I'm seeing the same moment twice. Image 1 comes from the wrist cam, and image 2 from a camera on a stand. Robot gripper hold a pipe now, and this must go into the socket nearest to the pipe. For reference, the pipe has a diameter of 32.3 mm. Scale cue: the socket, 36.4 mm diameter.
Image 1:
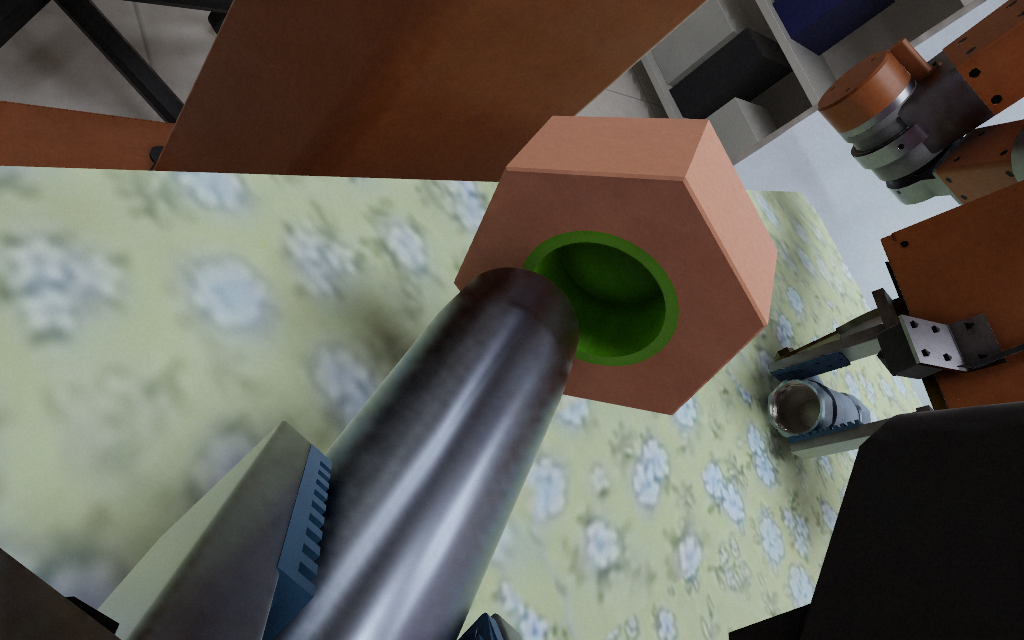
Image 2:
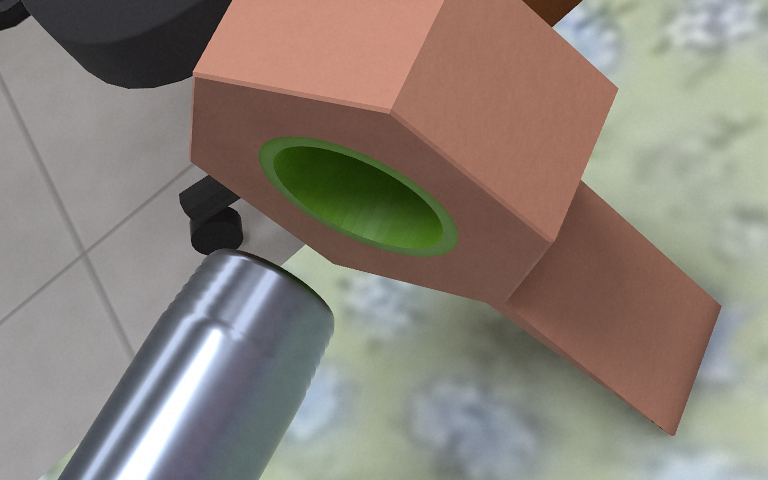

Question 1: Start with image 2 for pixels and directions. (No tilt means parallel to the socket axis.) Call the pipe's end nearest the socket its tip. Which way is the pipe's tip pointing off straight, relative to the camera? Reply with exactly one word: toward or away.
away

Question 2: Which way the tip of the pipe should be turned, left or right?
It should be turned to the left.

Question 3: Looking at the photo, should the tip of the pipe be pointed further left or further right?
It should be pointed further left.

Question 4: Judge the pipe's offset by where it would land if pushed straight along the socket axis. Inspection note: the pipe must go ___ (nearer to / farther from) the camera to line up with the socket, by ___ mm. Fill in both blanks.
Nearer to, 12.6 mm

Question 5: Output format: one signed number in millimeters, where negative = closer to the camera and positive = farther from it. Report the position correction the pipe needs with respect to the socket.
-12.6

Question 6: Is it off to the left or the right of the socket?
left
